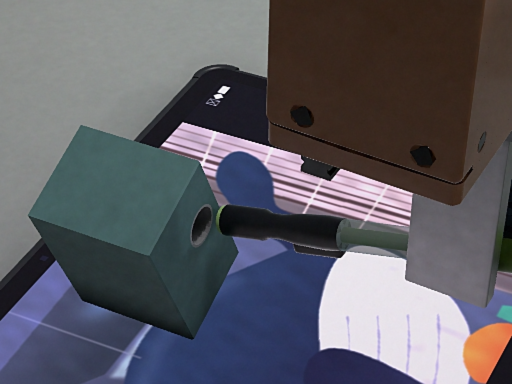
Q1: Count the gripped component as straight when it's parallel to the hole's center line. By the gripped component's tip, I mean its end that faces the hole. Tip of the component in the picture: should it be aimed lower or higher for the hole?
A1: higher

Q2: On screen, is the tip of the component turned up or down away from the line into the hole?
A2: down

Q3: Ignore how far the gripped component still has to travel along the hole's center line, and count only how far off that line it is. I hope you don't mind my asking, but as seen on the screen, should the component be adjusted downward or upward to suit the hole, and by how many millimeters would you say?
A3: Downward, 3.7 mm

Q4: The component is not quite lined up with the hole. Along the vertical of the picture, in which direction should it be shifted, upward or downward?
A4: Downward

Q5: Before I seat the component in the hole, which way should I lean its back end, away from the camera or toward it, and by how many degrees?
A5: Away from the camera, by 9 degrees.

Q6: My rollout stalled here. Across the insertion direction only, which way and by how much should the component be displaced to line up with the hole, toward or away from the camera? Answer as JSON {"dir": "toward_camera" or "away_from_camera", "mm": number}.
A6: {"dir": "toward_camera", "mm": 5.0}

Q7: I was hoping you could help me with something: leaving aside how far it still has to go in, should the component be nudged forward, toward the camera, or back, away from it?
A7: forward

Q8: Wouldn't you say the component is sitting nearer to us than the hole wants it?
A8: No
